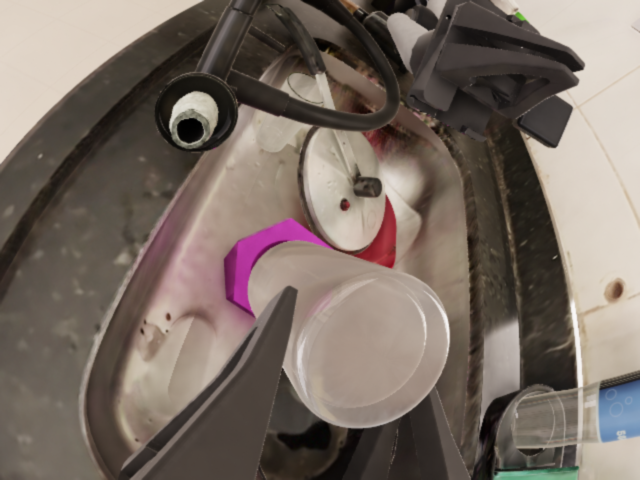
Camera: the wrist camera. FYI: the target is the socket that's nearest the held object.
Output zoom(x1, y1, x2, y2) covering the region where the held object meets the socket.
zoom(170, 180, 420, 430)
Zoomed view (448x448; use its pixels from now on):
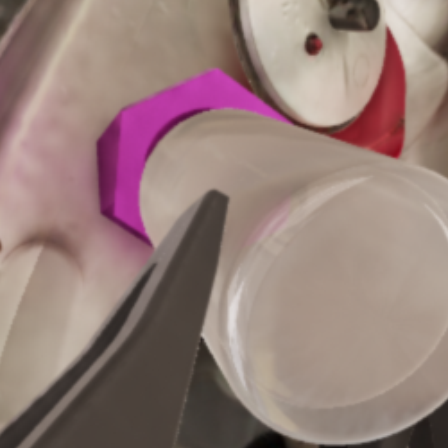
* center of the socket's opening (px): [207, 171]
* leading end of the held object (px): [227, 196]
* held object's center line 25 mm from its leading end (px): [242, 213]
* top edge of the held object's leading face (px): [226, 108]
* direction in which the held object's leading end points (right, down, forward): [-0.25, -0.05, 0.97]
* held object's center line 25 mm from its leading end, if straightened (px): [242, 213]
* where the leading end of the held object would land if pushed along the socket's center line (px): [193, 156]
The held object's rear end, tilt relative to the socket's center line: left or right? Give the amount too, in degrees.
0°
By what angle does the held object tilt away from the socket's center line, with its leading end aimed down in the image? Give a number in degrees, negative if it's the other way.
0
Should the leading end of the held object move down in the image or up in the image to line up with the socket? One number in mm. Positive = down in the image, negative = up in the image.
9
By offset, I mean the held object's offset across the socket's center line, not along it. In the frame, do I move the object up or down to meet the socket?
down
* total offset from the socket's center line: 11 mm
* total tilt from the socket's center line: 1°
